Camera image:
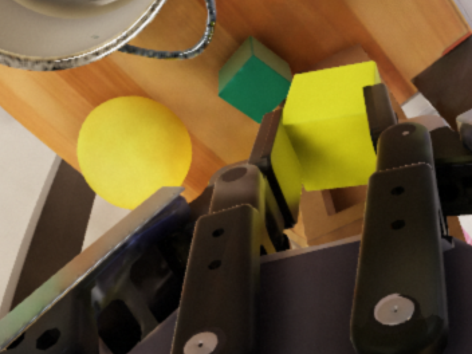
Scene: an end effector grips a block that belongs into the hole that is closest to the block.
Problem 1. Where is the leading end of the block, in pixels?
[350, 158]
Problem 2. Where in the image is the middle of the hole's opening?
[359, 169]
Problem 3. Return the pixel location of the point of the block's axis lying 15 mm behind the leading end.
[340, 125]
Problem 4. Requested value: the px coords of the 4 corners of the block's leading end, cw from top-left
[316, 137], [392, 126], [391, 182], [305, 192]
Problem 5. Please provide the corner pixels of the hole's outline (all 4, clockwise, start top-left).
[313, 162], [387, 127], [413, 177], [328, 217]
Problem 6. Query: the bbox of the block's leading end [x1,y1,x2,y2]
[305, 126, 392, 192]
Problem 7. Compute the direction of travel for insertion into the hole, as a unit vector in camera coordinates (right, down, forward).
[0.39, 0.76, 0.52]
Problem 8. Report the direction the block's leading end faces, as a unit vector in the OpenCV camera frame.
[0.27, 0.79, 0.55]
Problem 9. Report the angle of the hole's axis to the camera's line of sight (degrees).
50.0
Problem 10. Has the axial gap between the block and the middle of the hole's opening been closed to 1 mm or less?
no
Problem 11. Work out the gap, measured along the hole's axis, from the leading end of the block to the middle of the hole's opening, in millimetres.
19
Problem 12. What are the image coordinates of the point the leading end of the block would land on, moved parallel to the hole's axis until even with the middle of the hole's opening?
[368, 192]
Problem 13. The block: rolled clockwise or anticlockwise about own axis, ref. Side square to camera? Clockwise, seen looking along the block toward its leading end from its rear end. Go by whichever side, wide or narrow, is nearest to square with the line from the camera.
clockwise
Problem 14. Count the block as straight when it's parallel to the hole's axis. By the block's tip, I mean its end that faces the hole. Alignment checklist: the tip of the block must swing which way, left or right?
right
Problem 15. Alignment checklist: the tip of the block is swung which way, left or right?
left
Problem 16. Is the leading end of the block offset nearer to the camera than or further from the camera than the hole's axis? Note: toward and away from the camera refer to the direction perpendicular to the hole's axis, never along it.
nearer
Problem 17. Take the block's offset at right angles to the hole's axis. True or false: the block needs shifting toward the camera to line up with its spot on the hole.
False
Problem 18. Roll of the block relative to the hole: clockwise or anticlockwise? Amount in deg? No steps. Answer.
18.2° clockwise
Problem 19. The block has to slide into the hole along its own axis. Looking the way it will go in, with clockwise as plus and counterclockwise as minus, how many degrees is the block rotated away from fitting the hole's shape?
+18.2°
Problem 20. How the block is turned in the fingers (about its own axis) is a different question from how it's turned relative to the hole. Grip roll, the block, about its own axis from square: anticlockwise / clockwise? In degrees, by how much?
10.1° clockwise
